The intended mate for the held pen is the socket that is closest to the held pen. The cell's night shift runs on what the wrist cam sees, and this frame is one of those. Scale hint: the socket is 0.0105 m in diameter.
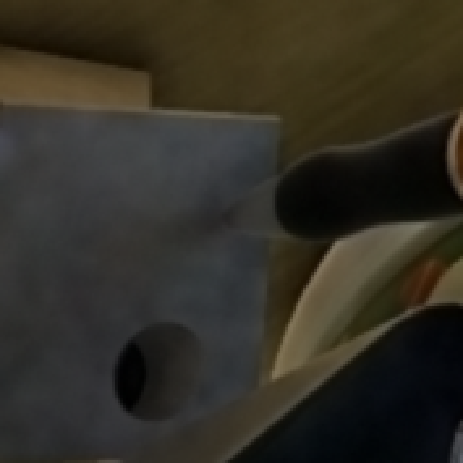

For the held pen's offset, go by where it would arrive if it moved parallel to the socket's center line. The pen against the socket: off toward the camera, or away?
away
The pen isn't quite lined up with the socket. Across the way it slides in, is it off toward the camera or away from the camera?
away
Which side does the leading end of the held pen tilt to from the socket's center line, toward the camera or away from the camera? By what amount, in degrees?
Toward, 5°
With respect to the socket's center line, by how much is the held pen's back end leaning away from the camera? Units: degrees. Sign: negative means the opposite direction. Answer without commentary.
5
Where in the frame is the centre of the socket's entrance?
(160, 371)
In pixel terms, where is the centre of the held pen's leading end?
(231, 217)
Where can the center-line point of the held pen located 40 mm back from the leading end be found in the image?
(423, 172)
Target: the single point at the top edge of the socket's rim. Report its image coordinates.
(157, 322)
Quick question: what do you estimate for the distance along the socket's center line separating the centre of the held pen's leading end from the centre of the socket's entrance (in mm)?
1 mm
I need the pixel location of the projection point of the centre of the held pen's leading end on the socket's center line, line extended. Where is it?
(164, 370)
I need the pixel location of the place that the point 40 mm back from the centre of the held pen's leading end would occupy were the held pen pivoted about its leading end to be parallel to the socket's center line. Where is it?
(394, 171)
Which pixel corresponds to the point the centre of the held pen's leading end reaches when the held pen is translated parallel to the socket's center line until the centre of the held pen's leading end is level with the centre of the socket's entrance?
(227, 218)
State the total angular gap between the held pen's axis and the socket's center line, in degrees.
5°
